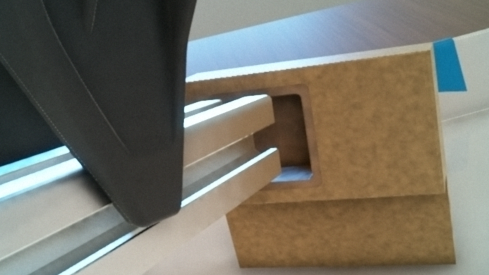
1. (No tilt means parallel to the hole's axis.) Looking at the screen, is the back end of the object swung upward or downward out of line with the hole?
upward

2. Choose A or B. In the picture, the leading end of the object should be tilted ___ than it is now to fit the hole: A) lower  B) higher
B

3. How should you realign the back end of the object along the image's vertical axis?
Tilt it down

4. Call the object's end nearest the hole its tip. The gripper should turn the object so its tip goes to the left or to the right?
So the tip goes to the left.

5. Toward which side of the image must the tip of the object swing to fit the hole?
Left

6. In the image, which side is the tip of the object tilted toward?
Right

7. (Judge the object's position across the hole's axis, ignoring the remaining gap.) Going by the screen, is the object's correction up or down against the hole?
The correction is down on the screen.

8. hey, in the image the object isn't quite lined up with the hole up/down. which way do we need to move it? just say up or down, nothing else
down

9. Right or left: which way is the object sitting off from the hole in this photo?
left
